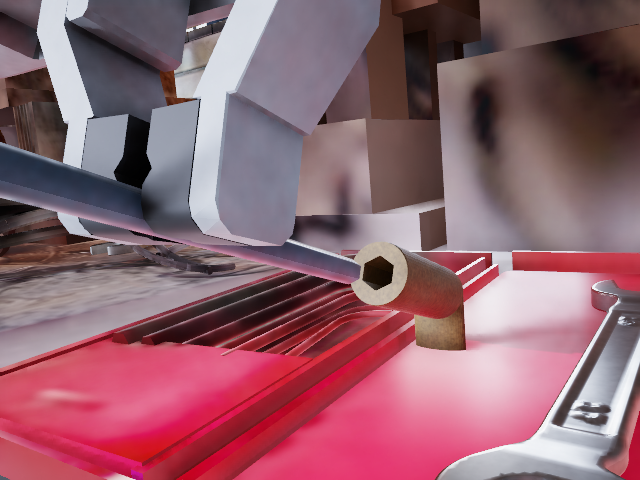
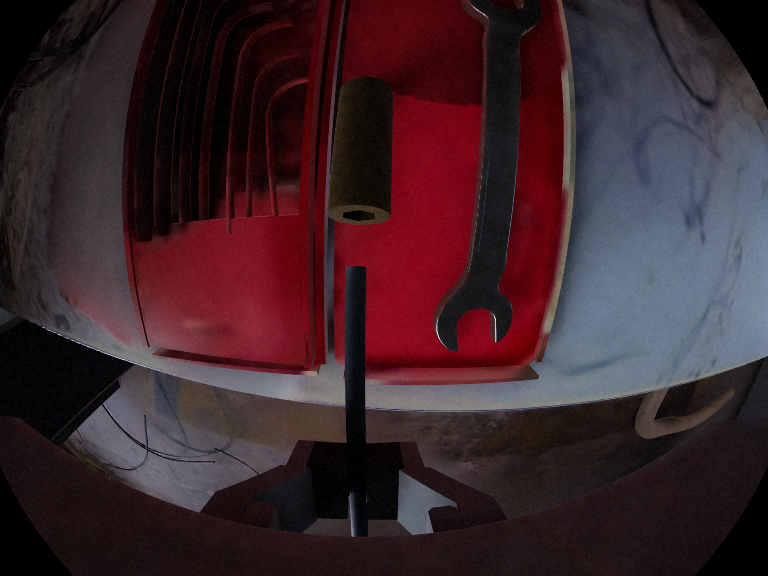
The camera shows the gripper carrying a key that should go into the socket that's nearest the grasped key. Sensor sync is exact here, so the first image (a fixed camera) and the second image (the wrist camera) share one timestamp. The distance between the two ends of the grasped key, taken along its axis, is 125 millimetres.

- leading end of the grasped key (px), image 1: (350, 271)
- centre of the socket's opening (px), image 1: (377, 273)
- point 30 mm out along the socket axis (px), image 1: (316, 252)
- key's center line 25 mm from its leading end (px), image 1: (293, 255)
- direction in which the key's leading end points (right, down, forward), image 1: [0.52, 0.19, 0.84]
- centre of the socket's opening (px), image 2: (359, 215)
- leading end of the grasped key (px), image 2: (356, 267)
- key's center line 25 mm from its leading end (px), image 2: (356, 360)
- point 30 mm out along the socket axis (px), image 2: (355, 328)
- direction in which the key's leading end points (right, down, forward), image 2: [0.00, -1.00, 0.06]
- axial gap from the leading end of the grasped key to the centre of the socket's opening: 13.9 mm
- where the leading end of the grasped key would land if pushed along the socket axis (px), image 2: (358, 217)
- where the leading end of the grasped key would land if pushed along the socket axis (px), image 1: (376, 279)
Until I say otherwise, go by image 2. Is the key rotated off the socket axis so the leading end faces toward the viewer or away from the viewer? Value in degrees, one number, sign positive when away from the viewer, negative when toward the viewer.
-0.6
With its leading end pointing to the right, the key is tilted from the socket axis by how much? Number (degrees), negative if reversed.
-1.4
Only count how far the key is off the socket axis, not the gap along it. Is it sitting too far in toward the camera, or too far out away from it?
Too far out away from it
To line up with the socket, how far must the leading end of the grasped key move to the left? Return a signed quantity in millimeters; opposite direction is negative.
-0.2
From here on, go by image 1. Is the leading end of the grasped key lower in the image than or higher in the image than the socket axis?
lower
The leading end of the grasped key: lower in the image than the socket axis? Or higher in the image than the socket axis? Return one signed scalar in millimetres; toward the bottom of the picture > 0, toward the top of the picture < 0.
1.8
